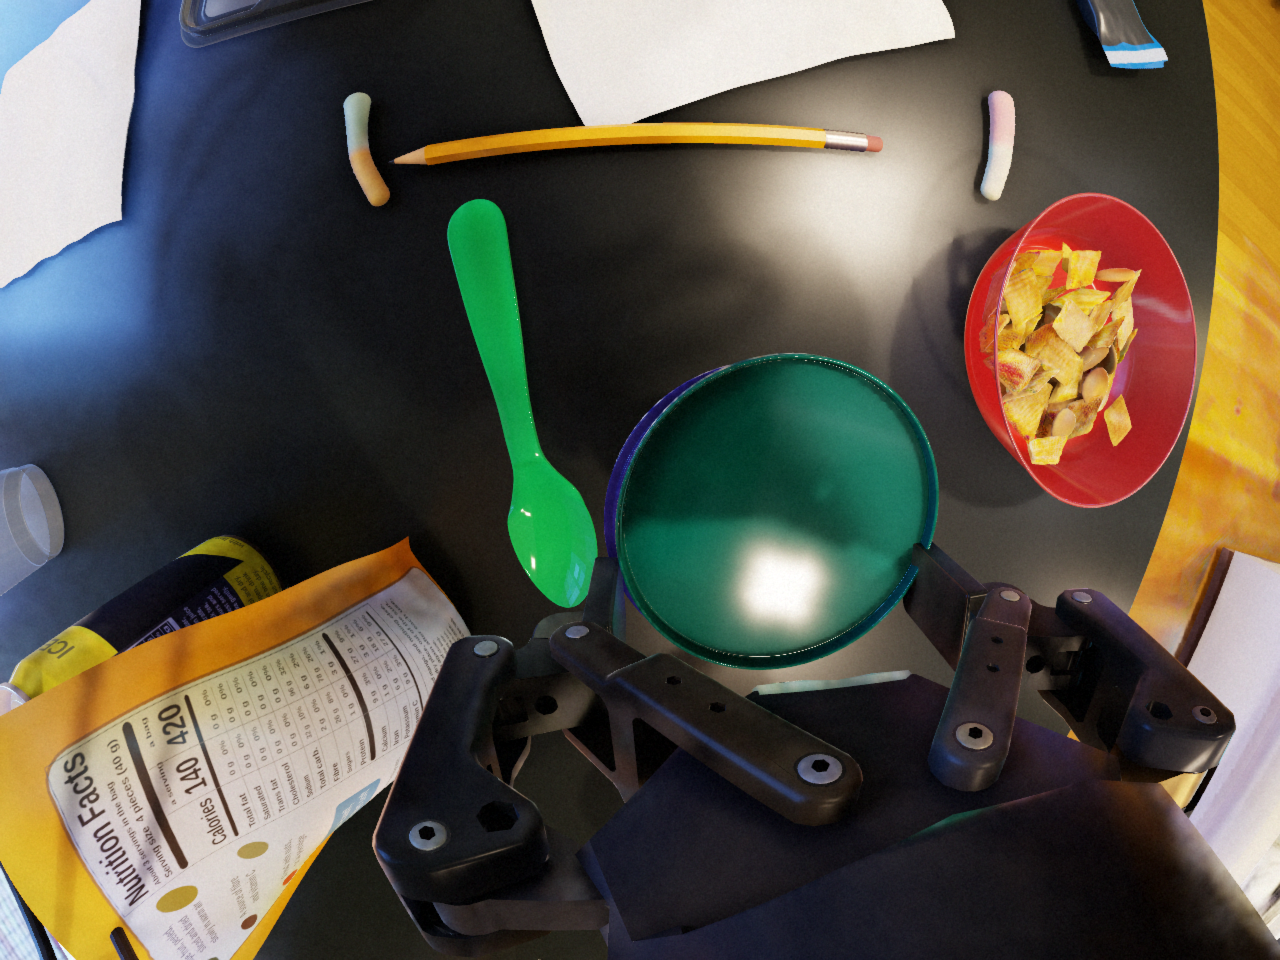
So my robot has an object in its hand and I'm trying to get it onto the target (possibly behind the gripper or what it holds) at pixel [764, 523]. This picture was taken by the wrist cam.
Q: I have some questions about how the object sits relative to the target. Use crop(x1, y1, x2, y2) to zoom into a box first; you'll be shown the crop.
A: crop(500, 260, 1110, 870)
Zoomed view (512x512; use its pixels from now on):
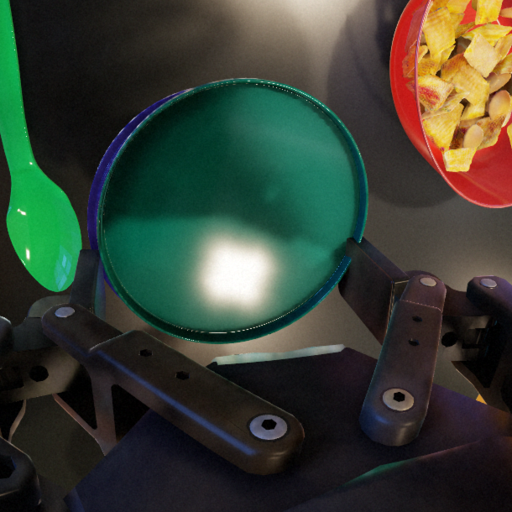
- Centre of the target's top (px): (221, 221)
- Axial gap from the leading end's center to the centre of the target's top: 3.8 mm
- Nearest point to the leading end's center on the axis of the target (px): (224, 225)
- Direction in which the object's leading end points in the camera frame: [0.01, -0.28, 0.96]
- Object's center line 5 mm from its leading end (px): (240, 222)
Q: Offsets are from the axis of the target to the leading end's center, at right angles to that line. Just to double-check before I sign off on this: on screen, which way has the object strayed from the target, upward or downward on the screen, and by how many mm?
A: Upward, 2.8 mm
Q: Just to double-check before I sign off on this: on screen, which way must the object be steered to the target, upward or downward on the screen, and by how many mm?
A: Downward, 2.8 mm
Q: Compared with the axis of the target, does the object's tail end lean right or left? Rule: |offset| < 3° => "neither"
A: neither
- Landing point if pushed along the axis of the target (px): (234, 213)
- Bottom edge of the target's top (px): (211, 335)
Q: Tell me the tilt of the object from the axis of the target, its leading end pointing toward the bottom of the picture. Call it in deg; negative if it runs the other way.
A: -1.0
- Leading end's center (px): (236, 216)
